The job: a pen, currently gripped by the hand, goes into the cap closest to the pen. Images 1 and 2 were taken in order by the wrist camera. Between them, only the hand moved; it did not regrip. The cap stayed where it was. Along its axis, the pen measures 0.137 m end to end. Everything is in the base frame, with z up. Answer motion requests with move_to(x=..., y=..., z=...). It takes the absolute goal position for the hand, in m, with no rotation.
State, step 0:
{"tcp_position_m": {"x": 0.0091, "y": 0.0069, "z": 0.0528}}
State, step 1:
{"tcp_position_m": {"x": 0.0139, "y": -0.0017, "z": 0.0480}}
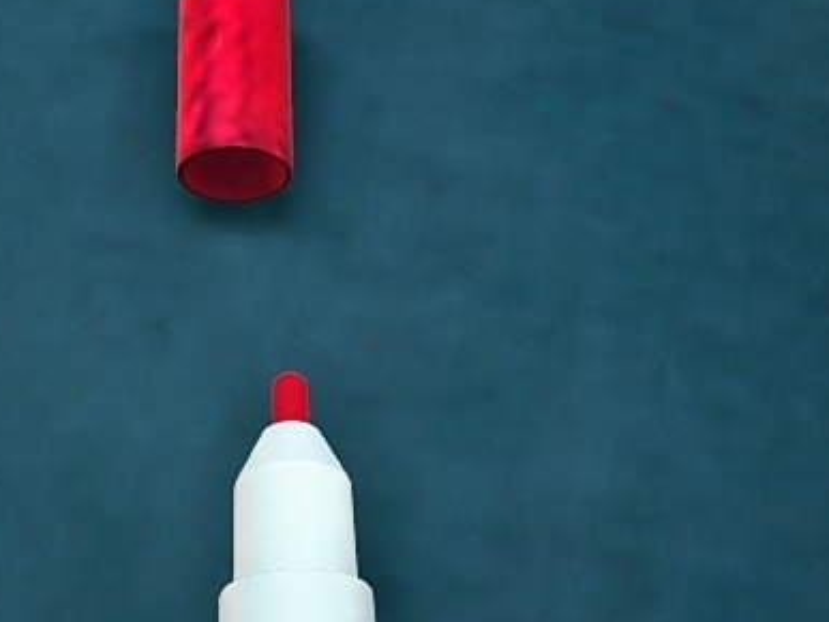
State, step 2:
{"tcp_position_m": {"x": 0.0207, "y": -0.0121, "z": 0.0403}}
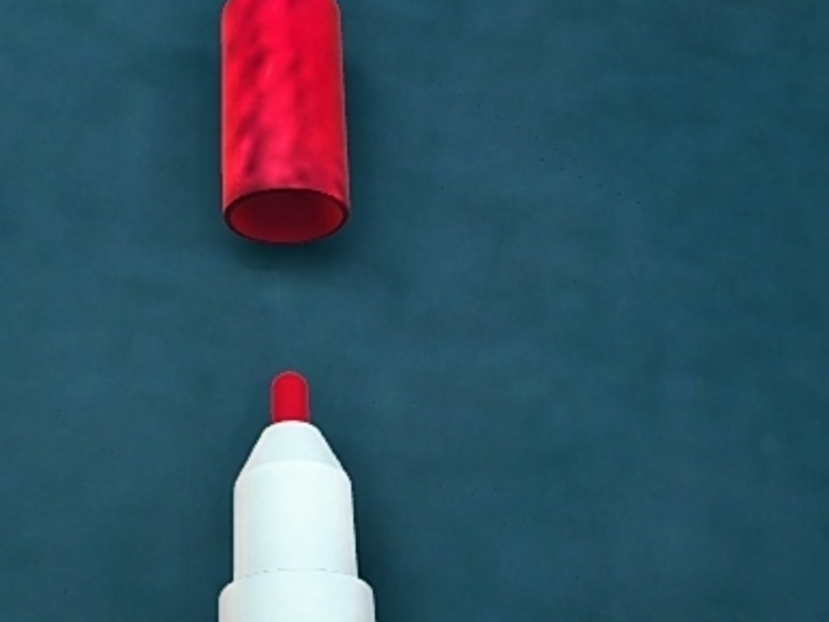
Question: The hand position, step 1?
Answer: {"x": 0.0139, "y": -0.0017, "z": 0.0480}
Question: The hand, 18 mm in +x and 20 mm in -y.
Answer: move_to(x=0.0387, y=-0.0321, z=0.0403)
